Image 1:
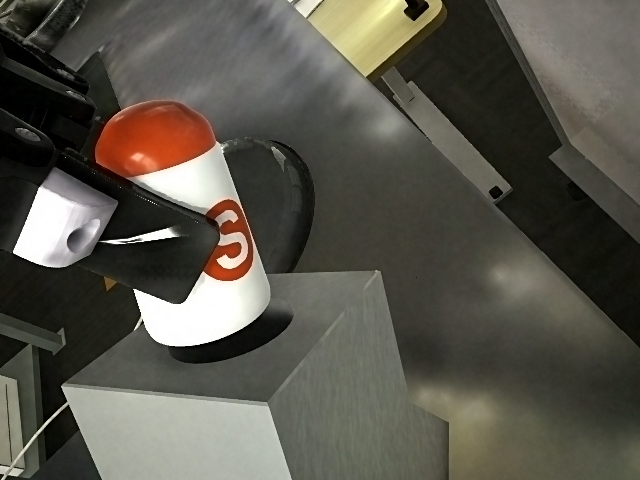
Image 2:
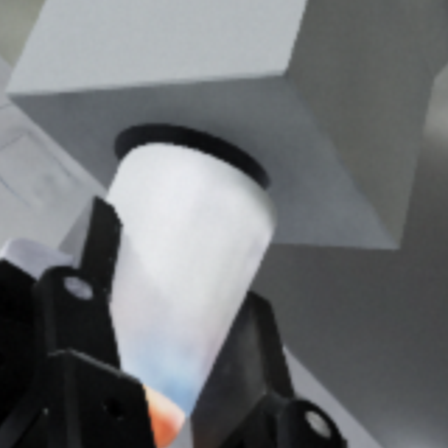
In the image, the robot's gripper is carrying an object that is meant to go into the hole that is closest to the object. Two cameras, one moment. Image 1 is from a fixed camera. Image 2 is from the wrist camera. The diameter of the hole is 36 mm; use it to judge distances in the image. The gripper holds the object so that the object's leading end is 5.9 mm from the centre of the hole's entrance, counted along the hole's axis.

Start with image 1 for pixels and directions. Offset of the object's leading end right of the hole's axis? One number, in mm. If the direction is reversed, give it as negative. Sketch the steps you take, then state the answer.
Leading end at (210, 310), hole at (231, 327)
Gap along the axis ≈ 5.9 mm
Pushed straight in, it lands at (216, 328)
Its miss has a component of 14.5 px left
Scale that way ≈ 3.64 px/mm
Offset = 14.5 / 3.64 = 4.0 mm
=> -4.0
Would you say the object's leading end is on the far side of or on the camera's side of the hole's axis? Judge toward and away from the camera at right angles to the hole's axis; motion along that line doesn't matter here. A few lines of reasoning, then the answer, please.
Image 1: leading end at (210, 310), hole at (231, 327)
Image 2: leading end at (200, 190), hole at (191, 169)
Let g be the gap along the axis, d the offset away from image 1's camera, and s the offset to the right in image 1
s ≈ -4.0 mm
In image 1 it looks 6.4 mm out along the axis: 0.91 g + 0.4 d + 0.01 s = 6.4
In image 2 it looks 3.2 mm across the axis (right is positive): 0.99 d - 0.17 s = 3.2
Solving: g = 6.0 mm, d = 2.5 mm
=> far side
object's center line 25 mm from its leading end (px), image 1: (183, 229)
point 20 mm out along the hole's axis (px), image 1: (210, 262)
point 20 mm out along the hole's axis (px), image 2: (164, 250)
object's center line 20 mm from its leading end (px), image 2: (164, 272)
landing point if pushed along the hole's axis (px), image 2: (207, 167)
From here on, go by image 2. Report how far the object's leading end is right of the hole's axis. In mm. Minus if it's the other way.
3.2
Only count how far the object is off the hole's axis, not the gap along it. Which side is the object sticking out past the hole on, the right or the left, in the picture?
right
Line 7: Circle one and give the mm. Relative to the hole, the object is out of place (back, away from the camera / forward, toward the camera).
Forward, toward the camera, 3.5 mm
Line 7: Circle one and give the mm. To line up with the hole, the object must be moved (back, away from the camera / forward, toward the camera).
Back, away from the camera, 3.5 mm
